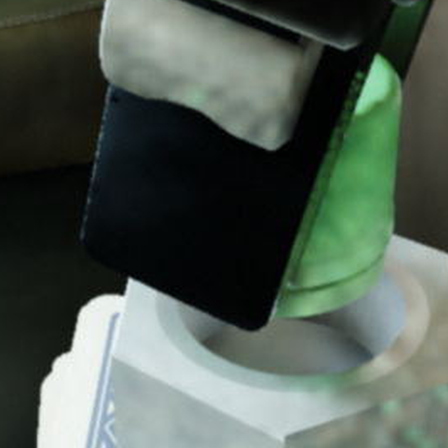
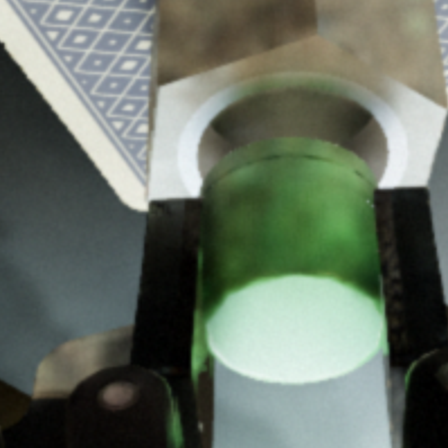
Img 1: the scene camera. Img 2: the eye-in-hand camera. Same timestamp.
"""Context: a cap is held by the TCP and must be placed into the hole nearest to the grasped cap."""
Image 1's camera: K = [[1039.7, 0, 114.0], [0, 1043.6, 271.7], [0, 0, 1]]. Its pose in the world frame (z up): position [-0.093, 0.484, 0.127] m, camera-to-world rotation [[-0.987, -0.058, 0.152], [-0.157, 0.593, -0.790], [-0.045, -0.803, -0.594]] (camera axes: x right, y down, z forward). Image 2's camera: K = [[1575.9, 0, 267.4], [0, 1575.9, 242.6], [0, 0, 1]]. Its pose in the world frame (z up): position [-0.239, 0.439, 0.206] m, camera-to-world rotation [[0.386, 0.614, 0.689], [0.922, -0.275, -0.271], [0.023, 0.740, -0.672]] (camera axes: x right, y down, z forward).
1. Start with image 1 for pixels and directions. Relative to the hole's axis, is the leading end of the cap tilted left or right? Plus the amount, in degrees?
1.8 deg right
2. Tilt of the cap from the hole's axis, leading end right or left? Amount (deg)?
1.8 deg right
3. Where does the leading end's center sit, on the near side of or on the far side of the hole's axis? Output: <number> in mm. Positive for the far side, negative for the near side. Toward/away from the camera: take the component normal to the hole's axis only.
1.5
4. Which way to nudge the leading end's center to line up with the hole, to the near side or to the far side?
Near side
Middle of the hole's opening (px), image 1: [289, 300]
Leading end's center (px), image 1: [275, 253]
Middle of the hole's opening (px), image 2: [292, 158]
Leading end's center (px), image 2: [289, 199]
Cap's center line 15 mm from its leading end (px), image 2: [292, 284]
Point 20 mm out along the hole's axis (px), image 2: [297, 266]
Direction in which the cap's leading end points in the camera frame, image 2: [-0.02, -0.76, 0.65]
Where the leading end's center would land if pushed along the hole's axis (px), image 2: [288, 170]
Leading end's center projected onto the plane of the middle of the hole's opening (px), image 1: [272, 291]
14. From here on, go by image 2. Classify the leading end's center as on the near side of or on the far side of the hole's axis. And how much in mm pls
2.4 mm to the far side
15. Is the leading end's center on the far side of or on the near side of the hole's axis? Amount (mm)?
2.4 mm to the far side
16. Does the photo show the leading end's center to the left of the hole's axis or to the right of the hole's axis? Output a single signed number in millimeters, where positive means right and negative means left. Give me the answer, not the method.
-0.7
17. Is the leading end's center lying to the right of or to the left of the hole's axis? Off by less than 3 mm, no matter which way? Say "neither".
neither
